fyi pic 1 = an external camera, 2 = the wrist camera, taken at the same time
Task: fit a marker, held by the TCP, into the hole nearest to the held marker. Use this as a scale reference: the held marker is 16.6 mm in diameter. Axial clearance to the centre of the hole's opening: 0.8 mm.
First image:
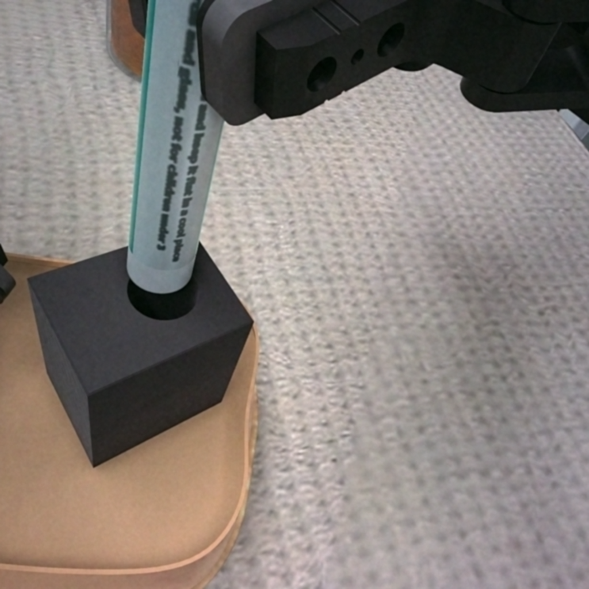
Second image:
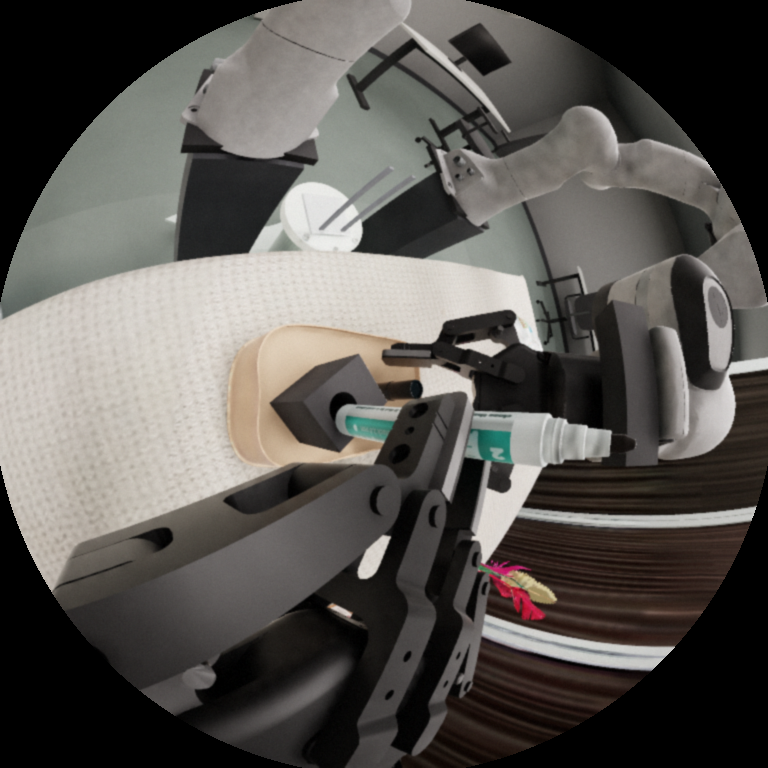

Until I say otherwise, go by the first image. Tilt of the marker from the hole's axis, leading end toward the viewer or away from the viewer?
Toward

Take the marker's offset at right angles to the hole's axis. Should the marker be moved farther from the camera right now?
No

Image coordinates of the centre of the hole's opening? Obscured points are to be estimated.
(163, 290)

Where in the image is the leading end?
(159, 268)

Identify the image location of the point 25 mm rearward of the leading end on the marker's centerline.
(169, 200)

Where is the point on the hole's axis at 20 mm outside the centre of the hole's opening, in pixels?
(170, 241)

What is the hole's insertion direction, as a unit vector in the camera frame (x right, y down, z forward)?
[-0.27, 0.55, 0.79]

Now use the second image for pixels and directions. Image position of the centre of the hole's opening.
(343, 408)

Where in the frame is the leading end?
(348, 419)

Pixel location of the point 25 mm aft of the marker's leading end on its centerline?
(377, 423)

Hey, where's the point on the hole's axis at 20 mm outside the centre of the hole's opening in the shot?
(366, 408)

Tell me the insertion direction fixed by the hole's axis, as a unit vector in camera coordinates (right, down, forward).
[-0.66, 0.08, 0.74]

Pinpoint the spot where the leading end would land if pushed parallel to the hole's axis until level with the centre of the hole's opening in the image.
(347, 419)

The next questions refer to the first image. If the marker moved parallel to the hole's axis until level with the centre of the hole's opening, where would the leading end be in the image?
(159, 270)
